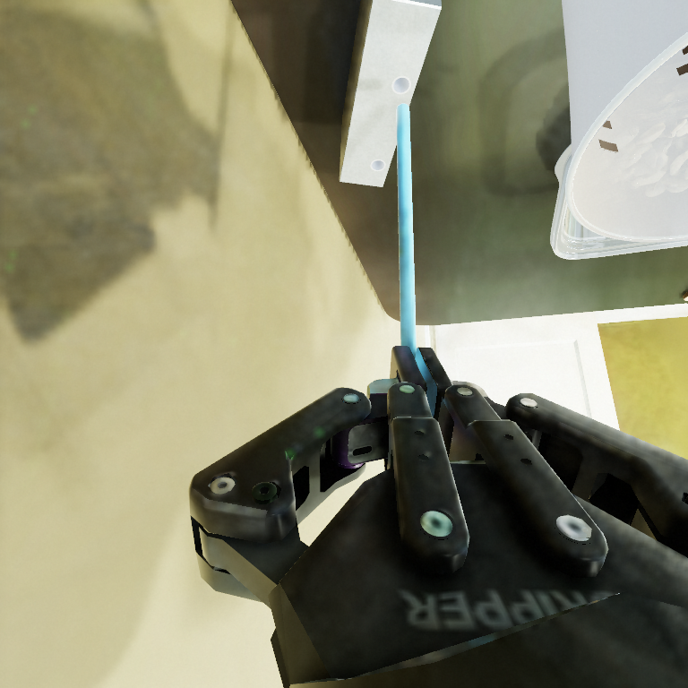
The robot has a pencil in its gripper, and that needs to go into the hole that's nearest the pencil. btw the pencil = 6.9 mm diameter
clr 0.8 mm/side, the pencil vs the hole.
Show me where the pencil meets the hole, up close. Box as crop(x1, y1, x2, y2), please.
crop(360, 80, 460, 180)
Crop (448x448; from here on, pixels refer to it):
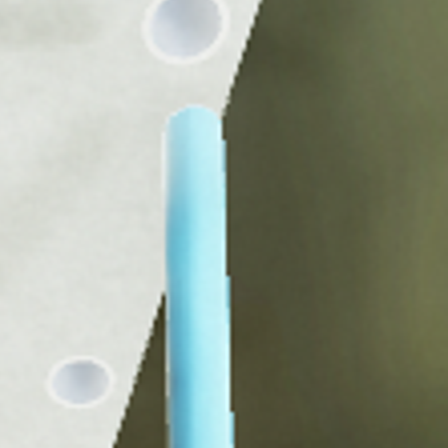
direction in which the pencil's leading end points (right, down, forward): [0.02, -0.97, 0.25]
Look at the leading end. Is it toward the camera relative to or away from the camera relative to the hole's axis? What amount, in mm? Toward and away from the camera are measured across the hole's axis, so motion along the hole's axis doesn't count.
away, 0.3 mm
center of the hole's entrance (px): (185, 24)
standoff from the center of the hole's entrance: 16.6 mm
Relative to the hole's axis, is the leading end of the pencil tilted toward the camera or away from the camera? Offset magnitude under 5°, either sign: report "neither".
toward
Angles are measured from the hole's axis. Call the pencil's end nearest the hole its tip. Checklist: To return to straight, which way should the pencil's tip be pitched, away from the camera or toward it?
The tip should be pitched 6° away from the camera.
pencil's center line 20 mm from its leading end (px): (195, 266)
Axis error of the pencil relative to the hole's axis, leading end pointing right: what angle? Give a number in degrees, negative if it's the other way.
0
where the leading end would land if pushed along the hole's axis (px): (189, 26)
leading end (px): (192, 125)
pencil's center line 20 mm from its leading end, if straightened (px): (195, 252)
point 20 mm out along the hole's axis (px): (189, 144)
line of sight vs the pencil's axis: 45°
